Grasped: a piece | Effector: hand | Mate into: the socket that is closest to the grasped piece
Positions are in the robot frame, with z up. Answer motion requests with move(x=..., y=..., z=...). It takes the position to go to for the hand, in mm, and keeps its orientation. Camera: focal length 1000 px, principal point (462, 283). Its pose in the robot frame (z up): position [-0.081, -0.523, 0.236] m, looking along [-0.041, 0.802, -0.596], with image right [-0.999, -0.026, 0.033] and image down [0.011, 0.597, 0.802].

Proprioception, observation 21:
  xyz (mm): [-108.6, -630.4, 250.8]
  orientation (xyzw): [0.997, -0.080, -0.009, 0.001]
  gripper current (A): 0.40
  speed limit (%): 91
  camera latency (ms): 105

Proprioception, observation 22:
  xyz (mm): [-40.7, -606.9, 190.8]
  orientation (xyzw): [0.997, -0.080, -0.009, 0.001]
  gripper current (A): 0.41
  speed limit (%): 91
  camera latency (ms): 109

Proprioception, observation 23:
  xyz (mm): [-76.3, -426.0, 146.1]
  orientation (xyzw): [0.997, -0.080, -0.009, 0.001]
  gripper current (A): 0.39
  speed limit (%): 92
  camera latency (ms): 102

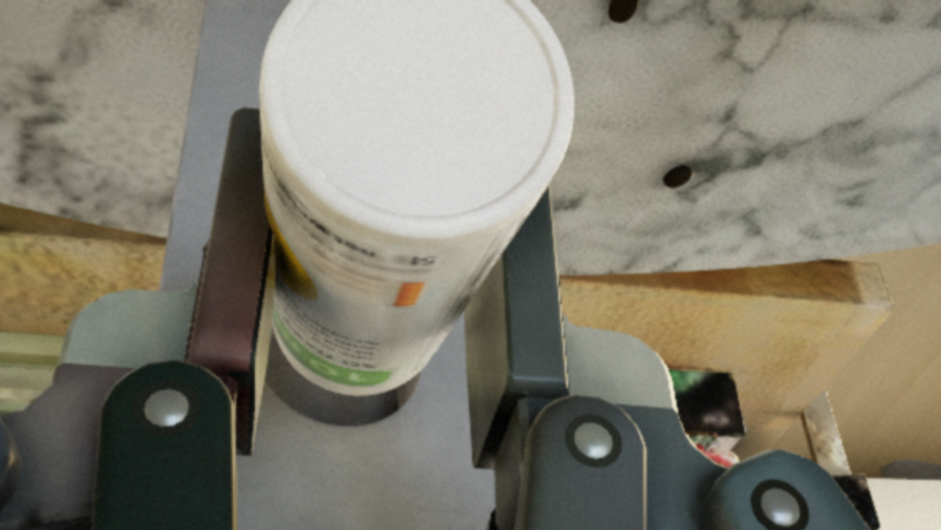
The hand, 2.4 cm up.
move(x=-76.3, y=-426.0, z=170.1)
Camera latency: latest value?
102 ms
